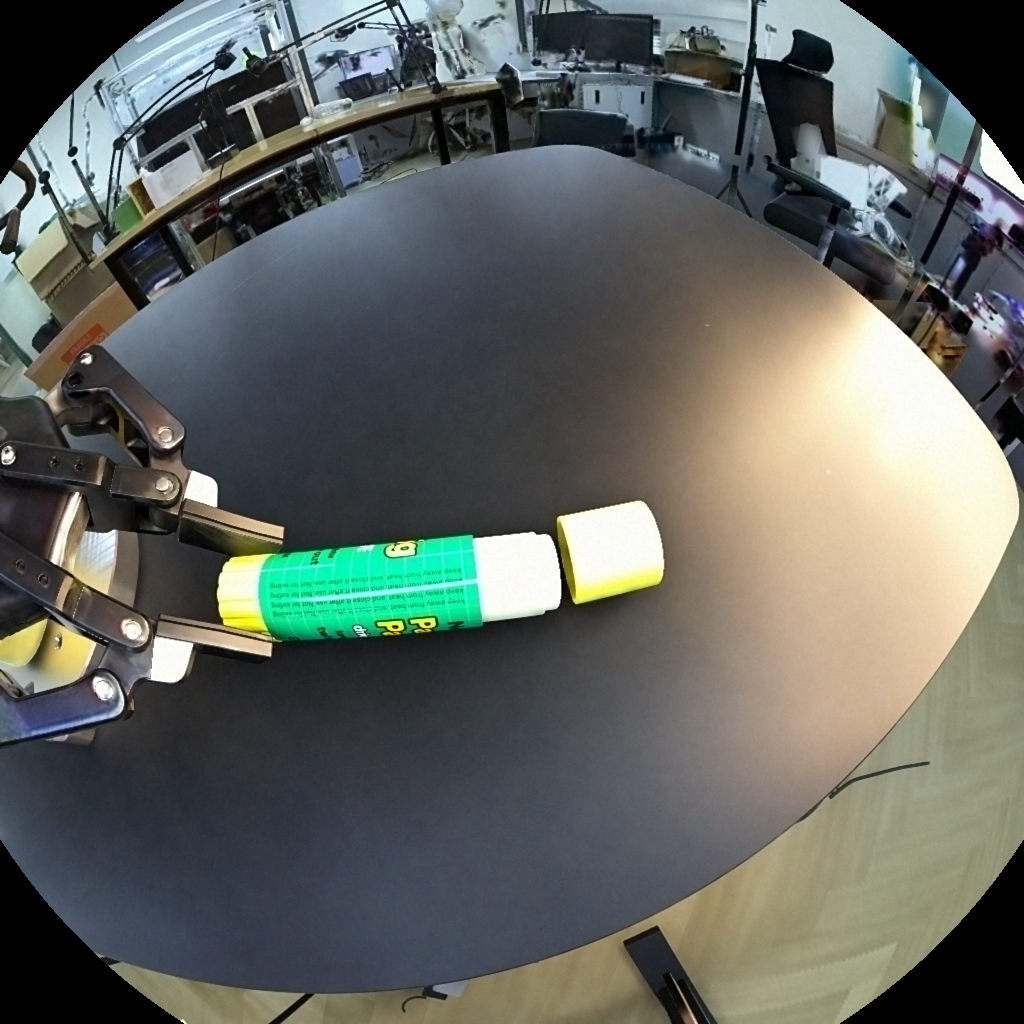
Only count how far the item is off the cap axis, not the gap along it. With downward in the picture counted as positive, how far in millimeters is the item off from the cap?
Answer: +2.5 mm
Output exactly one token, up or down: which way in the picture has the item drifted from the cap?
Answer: down
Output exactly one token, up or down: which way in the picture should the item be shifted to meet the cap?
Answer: up
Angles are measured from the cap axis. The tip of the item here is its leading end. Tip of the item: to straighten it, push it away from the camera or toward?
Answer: Toward
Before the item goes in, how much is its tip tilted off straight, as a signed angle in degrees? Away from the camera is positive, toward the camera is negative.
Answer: +7°
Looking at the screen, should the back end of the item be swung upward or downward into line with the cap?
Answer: downward
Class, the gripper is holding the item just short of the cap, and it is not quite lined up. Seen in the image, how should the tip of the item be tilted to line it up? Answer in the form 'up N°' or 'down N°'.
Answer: up 4°
